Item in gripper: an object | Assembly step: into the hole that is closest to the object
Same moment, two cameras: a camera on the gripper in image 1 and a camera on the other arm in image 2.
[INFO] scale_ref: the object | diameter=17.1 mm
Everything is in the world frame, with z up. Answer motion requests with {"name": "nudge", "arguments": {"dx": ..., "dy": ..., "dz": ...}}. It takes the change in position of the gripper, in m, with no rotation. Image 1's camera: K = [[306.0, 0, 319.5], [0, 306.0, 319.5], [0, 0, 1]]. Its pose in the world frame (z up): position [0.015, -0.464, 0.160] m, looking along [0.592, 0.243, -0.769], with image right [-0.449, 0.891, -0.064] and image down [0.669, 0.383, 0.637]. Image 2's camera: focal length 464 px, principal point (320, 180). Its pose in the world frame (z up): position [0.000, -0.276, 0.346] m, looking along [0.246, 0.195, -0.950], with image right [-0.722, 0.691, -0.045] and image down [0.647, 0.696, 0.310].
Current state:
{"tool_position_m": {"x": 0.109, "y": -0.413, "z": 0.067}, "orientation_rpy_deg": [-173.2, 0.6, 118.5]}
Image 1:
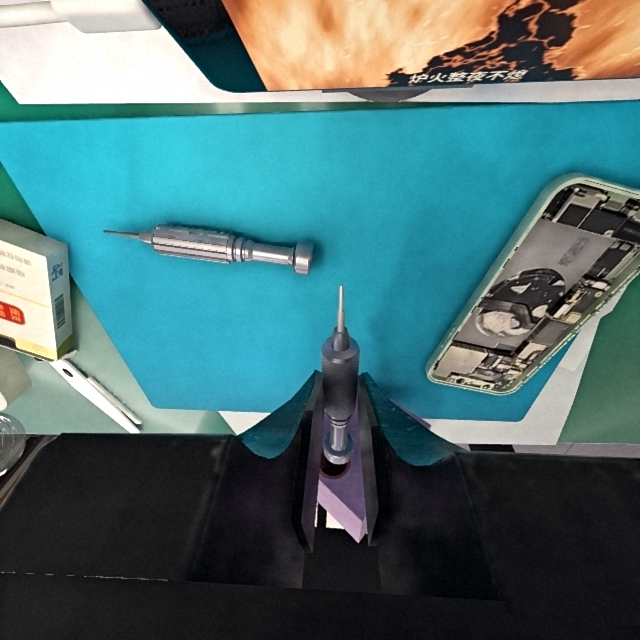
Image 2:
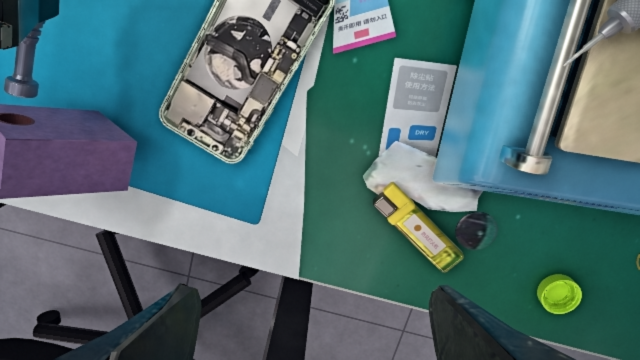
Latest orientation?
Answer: [-173.2, 0.6, 118.5]

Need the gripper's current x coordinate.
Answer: 0.109

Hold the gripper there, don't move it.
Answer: {"name": "nudge", "arguments": {"dx": 0.000, "dy": 0.000, "dz": 0.000}}
